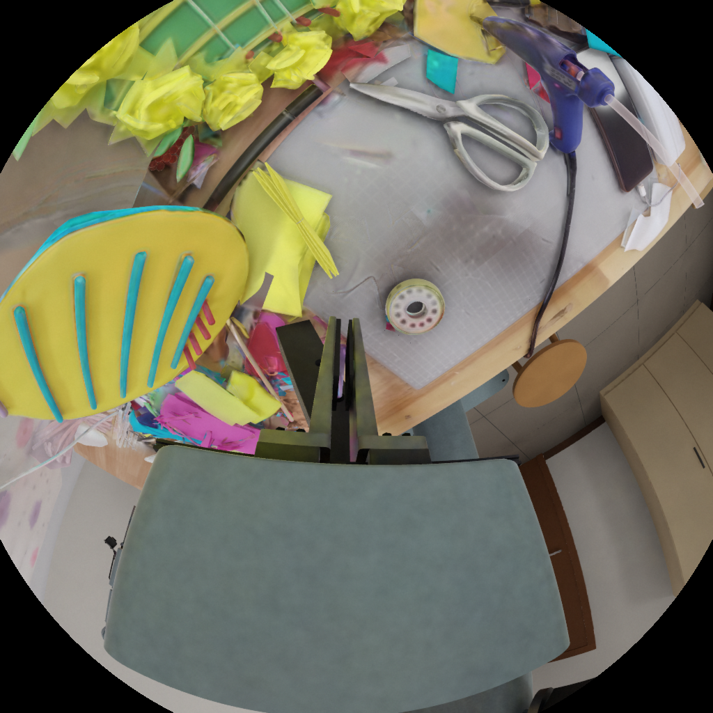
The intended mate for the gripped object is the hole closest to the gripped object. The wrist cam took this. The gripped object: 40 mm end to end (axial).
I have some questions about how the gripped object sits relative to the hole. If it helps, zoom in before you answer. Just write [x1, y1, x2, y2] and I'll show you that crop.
[280, 350, 380, 450]
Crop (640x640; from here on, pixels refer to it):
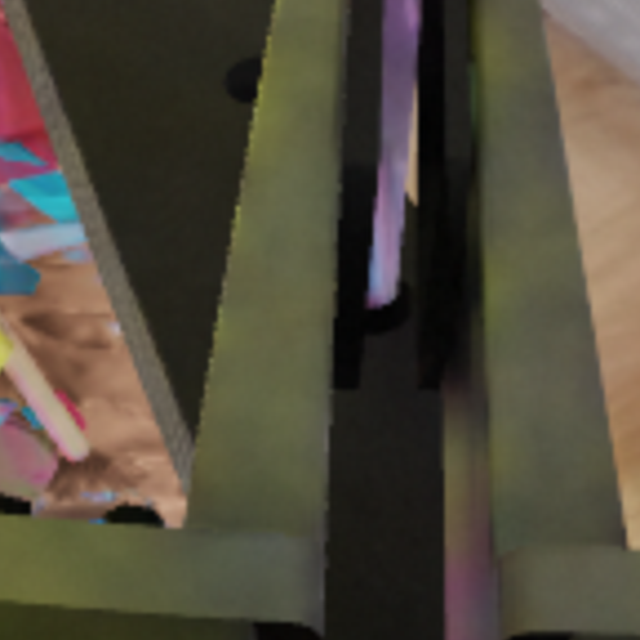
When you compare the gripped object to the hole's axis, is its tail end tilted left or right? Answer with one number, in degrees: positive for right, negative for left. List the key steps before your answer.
Leading end at (370, 293)
30 mm back along its center line: (389, 58)
If it were straight, that would be at (364, 98)
The difference has a component of 27.2 px right
At about 9.69 px/mm, that's 27.2 / 9.69 = 2.8 mm
Its tail end leans asin(2.8 / 30) = 5° that way, so its leading end points left
Answer: 5
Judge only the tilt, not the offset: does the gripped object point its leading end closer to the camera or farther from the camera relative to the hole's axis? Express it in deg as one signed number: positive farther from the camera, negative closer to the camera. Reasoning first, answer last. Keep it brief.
If it were straight, the gripped object would be seen about 41° from end-on
It's seen about 55° from end-on
Its tail end leans 55 - 41 = 14° farther from the camera, so its leading end points closer to the camera
Answer: -14
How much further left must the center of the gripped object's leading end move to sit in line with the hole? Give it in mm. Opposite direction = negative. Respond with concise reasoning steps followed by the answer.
Leading end at (370, 293), hole at (375, 303)
Gap along the axis ≈ 3.4 mm
Pushed straight in, it lands at (371, 313)
Its miss has a component of 4.2 px left
Scale that way ≈ 8.69 px/mm
Offset = 4.2 / 8.69 = 0.5 mm
Answer: -0.5
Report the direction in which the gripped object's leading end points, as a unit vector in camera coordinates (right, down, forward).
[-0.10, 0.89, 0.45]
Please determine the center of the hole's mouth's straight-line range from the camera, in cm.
20.4 cm
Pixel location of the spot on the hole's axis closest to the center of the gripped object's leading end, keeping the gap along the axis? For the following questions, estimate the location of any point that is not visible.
(374, 283)
